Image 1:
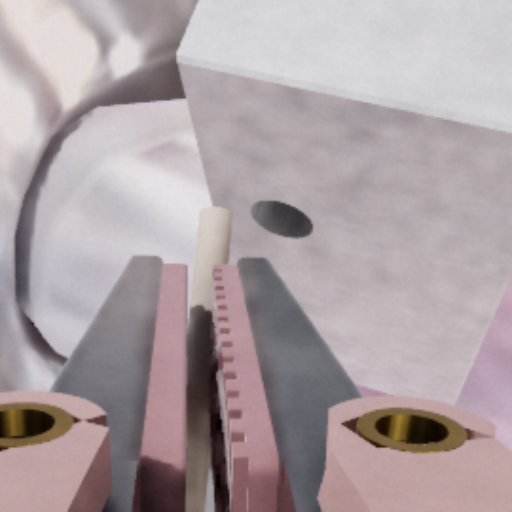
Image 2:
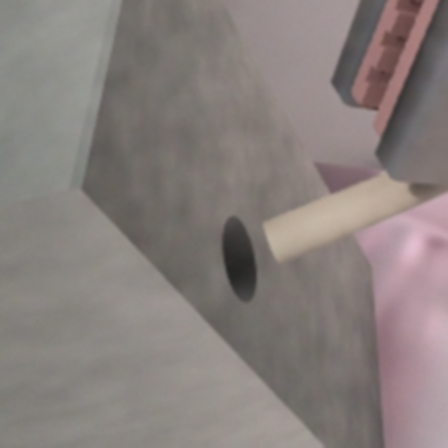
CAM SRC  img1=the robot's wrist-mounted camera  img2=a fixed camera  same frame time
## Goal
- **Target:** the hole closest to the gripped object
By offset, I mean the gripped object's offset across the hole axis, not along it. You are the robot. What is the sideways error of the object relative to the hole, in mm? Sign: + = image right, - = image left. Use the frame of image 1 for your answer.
-9.3 mm
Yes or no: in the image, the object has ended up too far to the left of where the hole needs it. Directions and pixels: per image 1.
Yes
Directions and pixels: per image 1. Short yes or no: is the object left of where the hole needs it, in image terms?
Yes
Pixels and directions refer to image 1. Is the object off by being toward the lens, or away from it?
Toward the lens, 8.5 mm.
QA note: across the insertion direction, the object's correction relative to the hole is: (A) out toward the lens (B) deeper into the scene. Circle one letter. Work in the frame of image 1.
B
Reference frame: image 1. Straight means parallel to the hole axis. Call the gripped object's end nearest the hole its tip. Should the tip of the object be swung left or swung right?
It should be swung right.
